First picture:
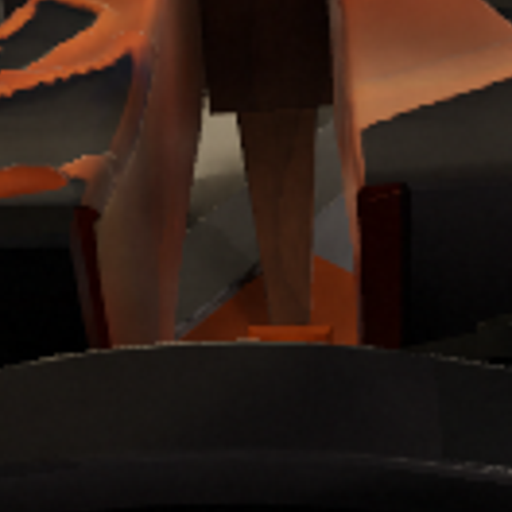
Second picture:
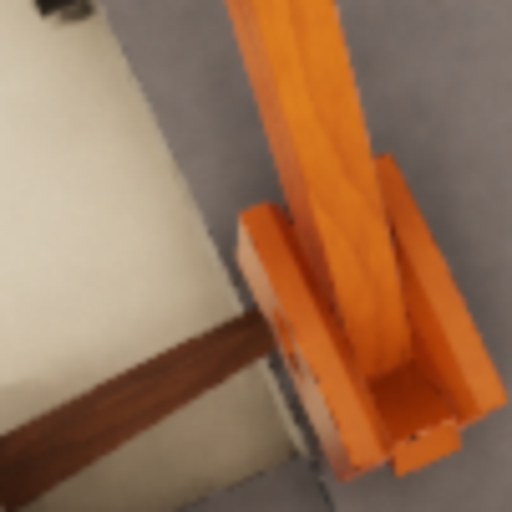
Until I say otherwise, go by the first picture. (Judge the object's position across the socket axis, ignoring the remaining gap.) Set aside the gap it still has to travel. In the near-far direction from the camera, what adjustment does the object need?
Move it nearer the camera.

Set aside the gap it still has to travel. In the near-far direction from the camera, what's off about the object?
It's too far from the camera.

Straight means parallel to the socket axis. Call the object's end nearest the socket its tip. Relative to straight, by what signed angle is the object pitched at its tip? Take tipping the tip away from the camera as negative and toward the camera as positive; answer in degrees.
-6.8°

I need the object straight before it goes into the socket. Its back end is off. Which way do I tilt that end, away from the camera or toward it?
Away from the camera.

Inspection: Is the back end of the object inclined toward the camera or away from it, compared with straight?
The back end is inclined 6.8° toward the camera.
